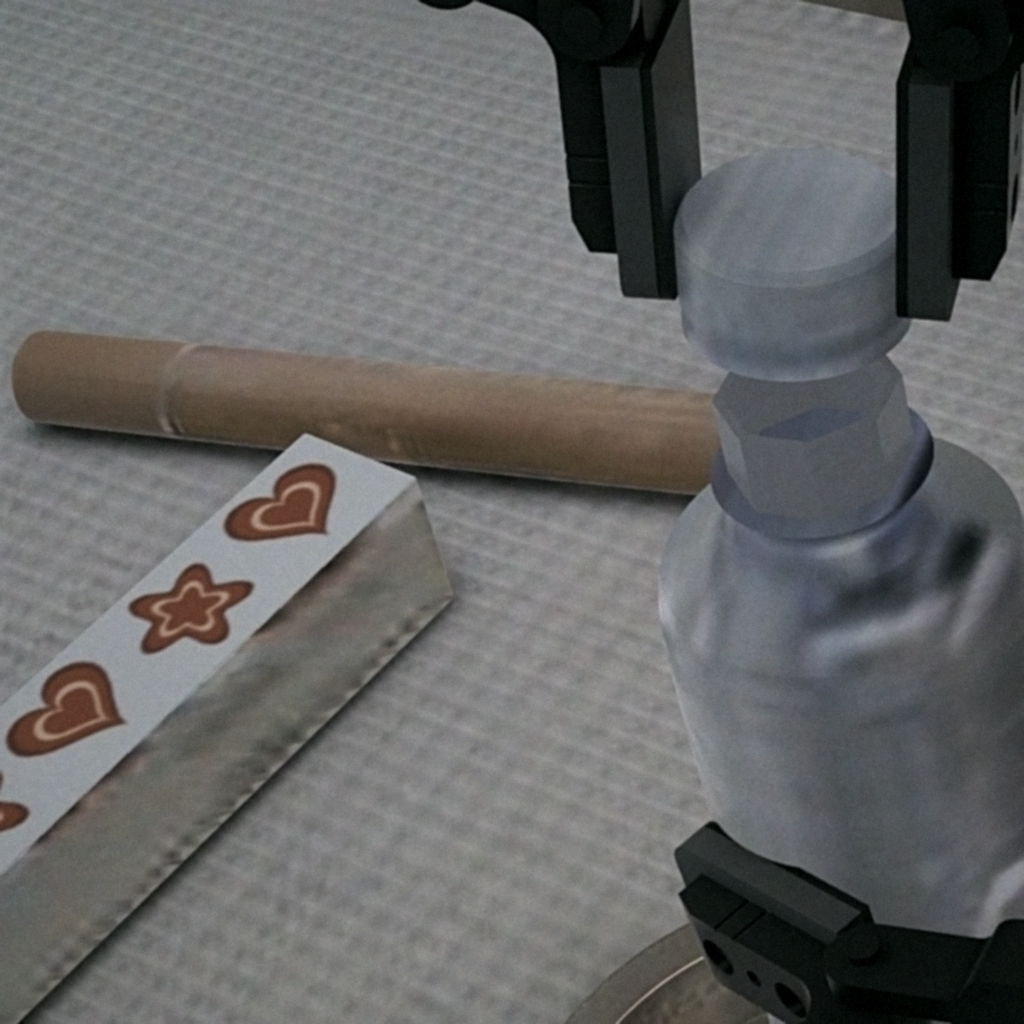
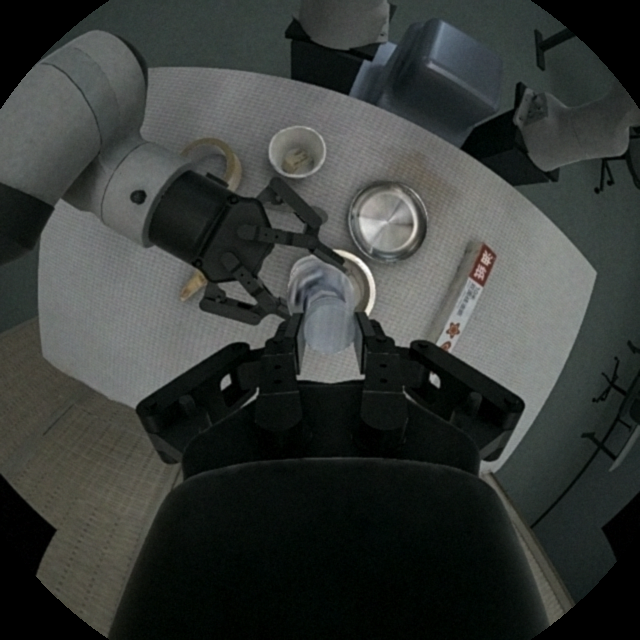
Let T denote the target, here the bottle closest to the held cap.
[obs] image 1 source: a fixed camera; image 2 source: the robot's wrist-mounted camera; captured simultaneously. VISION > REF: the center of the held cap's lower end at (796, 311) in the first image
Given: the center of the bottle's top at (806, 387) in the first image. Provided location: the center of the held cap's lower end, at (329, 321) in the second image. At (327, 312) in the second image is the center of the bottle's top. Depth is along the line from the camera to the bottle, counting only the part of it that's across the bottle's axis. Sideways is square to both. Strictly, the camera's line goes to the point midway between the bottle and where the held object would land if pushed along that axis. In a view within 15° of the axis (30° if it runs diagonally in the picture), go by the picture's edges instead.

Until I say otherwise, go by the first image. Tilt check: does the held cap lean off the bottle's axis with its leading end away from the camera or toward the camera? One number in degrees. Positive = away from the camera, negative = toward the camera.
-1

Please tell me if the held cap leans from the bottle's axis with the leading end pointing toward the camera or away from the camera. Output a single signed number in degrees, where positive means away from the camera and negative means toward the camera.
-1

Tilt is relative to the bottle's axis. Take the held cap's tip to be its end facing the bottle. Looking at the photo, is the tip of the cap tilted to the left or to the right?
To the left.

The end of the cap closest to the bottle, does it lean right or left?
It leans left.

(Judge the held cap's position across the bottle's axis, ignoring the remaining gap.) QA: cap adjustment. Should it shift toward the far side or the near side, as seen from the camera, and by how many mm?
Near side, 2.5 mm

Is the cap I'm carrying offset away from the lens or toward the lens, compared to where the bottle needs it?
It's offset away from the lens.

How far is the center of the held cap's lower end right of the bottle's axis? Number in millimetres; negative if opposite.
+0.7

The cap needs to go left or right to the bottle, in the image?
Left
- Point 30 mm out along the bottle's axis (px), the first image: (770, 210)
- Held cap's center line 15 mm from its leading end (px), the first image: (792, 218)
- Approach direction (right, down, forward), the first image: [0.22, 0.74, 0.64]
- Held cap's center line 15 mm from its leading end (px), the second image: (329, 330)
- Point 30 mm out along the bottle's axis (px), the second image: (333, 327)
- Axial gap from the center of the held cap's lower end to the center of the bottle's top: 11.2 mm
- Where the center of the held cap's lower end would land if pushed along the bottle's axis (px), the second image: (327, 316)
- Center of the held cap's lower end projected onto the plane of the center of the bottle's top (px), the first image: (809, 375)

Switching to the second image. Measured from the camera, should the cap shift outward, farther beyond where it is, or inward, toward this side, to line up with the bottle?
Inward

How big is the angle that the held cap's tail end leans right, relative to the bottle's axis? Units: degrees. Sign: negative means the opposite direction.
-7

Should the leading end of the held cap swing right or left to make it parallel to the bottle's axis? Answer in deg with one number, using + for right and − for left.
-7
